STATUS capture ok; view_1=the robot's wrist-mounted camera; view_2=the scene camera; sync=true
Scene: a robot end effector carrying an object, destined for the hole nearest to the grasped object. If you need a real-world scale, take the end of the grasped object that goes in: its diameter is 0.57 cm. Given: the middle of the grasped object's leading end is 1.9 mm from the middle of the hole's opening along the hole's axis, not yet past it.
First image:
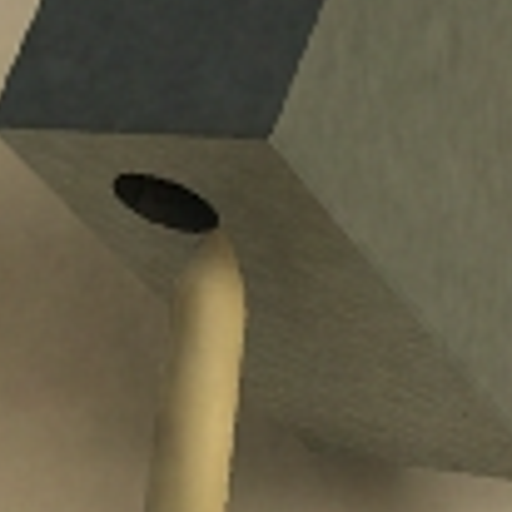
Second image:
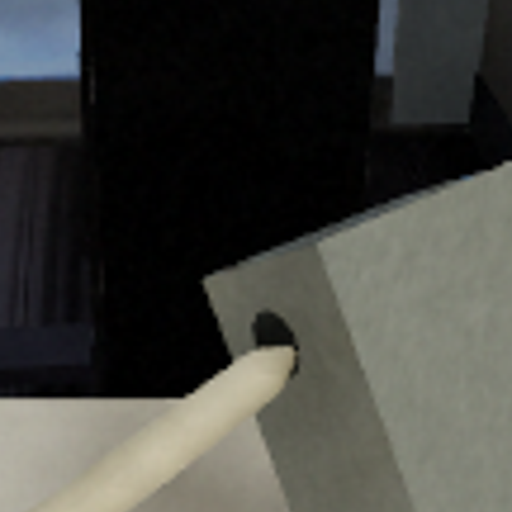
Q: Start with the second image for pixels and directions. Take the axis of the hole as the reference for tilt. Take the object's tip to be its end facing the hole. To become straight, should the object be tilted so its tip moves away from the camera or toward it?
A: It should be tilted so its tip moves toward the camera.
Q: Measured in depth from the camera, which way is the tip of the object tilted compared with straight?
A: Away from the camera
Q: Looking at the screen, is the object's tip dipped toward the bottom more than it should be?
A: No
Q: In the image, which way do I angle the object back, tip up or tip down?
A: Tip down
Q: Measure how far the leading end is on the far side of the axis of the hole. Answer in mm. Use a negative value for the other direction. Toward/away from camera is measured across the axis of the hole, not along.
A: -5
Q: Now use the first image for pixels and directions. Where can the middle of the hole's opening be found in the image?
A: (165, 203)
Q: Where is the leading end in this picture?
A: (215, 236)
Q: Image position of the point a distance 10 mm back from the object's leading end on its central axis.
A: (201, 363)
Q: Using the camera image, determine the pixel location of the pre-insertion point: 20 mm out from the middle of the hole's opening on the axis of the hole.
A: (69, 443)
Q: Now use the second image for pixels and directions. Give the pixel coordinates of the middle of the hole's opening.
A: (275, 344)
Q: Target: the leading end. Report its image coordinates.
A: (288, 354)
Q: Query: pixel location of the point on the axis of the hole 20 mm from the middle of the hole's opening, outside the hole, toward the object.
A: (133, 409)
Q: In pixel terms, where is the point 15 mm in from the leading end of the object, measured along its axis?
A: (204, 417)
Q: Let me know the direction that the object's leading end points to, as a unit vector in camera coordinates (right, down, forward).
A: [0.64, -0.42, 0.65]
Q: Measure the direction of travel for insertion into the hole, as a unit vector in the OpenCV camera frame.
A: [0.80, -0.34, 0.49]
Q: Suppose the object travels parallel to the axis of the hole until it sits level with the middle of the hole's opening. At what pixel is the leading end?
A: (301, 348)
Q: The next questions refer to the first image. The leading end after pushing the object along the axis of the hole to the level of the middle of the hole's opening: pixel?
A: (224, 214)
